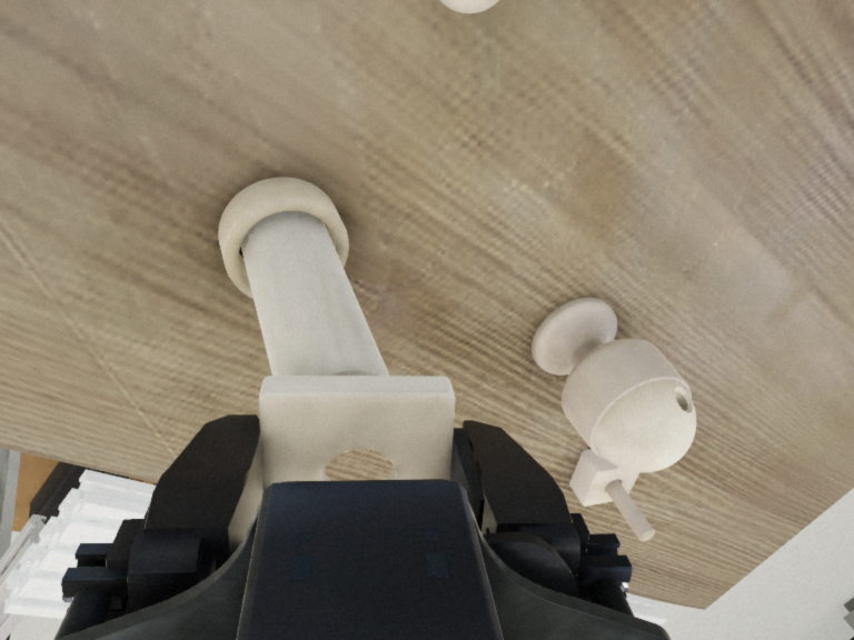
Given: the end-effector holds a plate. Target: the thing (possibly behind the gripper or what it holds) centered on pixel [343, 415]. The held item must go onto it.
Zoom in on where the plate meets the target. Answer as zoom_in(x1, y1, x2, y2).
zoom_in(200, 320, 500, 620)
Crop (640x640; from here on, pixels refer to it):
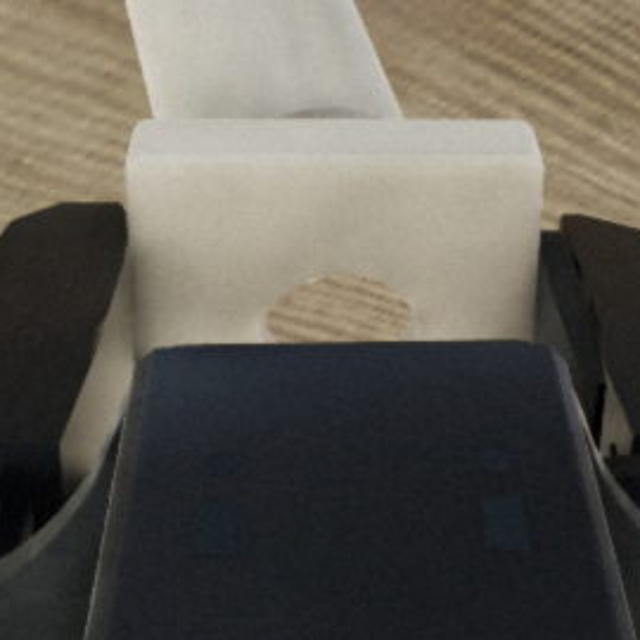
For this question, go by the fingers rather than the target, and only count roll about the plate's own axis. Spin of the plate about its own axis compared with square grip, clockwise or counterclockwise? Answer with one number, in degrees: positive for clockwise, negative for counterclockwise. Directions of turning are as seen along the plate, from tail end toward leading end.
-1
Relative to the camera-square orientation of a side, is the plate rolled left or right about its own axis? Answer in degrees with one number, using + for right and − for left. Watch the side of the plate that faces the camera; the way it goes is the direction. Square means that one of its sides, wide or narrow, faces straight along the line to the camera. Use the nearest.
2
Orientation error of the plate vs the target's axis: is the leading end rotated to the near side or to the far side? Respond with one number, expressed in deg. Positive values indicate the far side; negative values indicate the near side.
19
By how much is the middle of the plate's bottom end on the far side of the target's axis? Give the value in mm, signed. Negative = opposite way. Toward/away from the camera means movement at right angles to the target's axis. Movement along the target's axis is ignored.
2.2
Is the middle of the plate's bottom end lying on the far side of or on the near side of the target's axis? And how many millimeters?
Far side, 2.2 mm
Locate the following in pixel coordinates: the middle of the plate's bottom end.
(335, 295)
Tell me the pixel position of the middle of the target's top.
(306, 204)
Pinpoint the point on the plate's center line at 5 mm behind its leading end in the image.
(335, 320)
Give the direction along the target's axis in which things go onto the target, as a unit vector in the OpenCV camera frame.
[-0.34, -0.59, 0.73]
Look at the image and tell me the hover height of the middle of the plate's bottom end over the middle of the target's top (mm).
12.7 mm
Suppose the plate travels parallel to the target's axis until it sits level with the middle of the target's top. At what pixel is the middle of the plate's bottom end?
(307, 217)
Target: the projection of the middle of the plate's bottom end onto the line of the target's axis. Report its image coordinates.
(334, 282)
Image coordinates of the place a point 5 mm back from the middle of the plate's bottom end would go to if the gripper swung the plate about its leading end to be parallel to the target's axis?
(347, 328)
